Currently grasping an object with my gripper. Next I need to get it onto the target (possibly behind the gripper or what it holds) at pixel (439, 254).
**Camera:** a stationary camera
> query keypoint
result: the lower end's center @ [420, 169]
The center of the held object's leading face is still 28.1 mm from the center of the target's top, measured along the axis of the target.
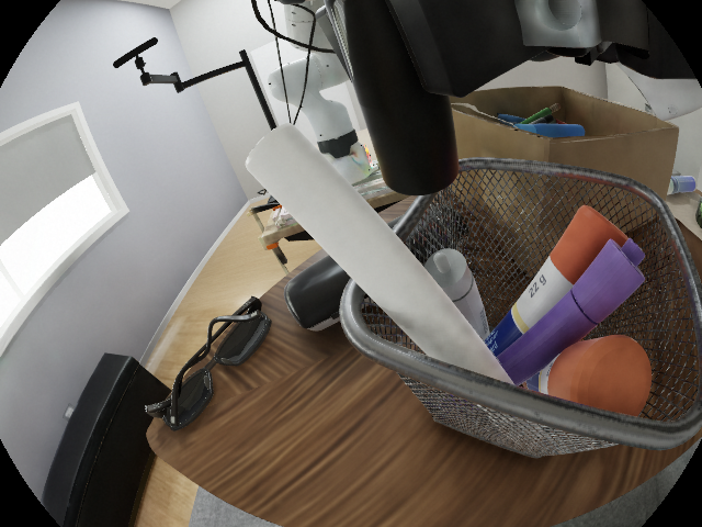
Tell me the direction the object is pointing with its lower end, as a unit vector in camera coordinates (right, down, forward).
[0.32, 0.53, 0.79]
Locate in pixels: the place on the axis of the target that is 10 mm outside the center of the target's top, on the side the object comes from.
[436, 226]
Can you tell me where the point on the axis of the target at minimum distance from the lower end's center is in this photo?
[427, 166]
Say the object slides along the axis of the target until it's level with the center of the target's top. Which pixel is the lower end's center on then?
[433, 258]
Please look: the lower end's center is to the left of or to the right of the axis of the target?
left
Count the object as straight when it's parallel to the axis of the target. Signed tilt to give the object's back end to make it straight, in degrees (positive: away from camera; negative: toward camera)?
+15.7°
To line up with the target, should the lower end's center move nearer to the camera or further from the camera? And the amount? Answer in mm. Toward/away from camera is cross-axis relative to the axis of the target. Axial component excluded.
1.3 mm further
